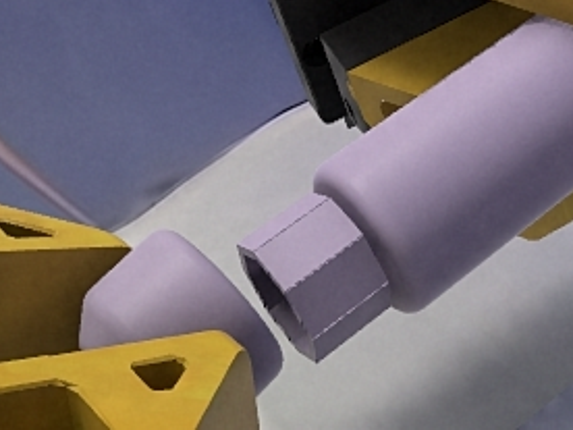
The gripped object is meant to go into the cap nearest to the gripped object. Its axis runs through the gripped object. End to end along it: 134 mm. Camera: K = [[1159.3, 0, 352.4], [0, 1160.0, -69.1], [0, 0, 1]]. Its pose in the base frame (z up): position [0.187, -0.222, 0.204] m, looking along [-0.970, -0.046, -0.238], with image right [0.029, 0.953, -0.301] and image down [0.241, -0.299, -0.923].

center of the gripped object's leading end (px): (275, 303)
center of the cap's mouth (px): (224, 292)
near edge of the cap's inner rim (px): (231, 283)
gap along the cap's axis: 0.43 cm
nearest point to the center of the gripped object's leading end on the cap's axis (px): (251, 266)
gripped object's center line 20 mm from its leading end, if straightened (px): (388, 188)
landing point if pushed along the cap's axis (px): (249, 329)
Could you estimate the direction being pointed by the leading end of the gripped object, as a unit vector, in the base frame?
[0.47, -0.87, -0.11]
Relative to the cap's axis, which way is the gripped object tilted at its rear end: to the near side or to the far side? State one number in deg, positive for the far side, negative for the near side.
1
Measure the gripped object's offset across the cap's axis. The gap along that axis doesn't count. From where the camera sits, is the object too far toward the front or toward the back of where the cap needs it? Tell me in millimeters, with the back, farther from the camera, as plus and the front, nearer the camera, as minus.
+4.8 mm
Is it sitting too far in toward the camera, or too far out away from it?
Too far out away from it
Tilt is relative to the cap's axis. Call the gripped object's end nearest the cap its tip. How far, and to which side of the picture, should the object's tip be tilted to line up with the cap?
9° to the right
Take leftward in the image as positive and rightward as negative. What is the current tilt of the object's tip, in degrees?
9°
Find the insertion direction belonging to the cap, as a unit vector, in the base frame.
[0.52, -0.82, -0.25]
